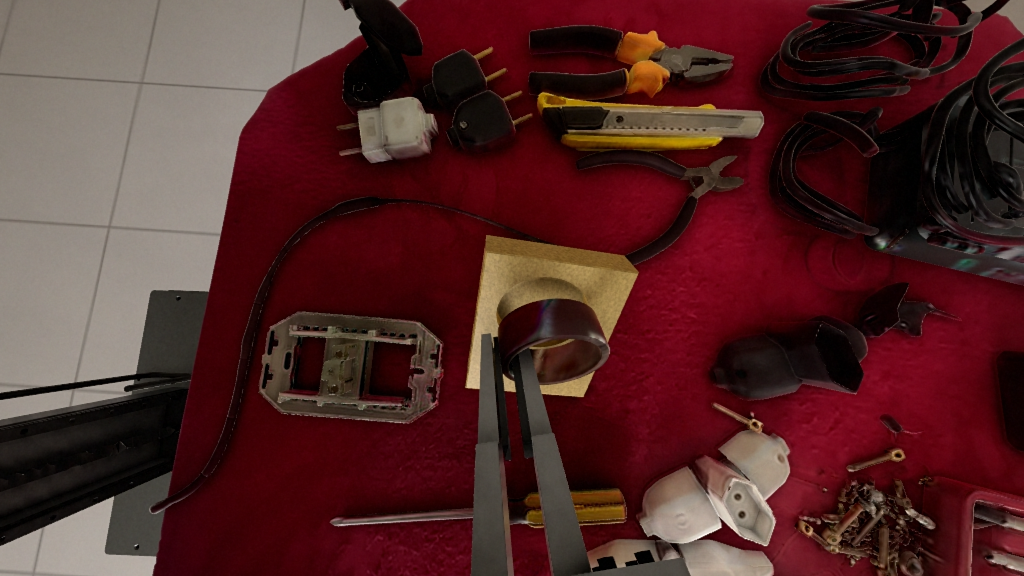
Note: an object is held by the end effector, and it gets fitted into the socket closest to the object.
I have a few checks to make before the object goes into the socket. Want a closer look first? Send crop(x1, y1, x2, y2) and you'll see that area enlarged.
crop(470, 210, 640, 380)
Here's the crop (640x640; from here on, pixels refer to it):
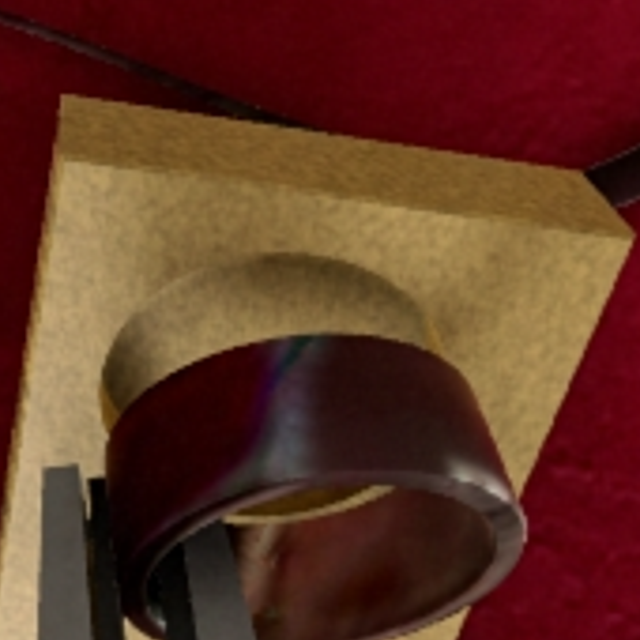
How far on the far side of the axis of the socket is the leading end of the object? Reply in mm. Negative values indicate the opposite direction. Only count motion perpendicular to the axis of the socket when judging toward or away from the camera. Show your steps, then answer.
Leading end at [291, 446], socket at [273, 394]
Gap along the axis ≈ 16.7 mm
Pushed straight in, it lands at [271, 365]
Its miss has a component of 28.6 px toward the camera
Scale that way ≈ 6.12 px/mm
Offset = 28.6 / 6.12 = 4.7 mm
Answer: -4.7
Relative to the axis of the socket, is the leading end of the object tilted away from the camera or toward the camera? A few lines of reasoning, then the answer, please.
Leading end at [291, 446]
10 mm back along its center line: [309, 520]
If it were straight, that would be at [306, 503]
The difference has a component of 19.7 px away from the camera
At about 6.69 px/mm, that's 19.7 / 6.69 = 2.9 mm
Its back end leans asin(2.9 / 10) = 17° that way, so its leading end points toward the camera
Answer: Toward
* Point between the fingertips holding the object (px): [130, 502]
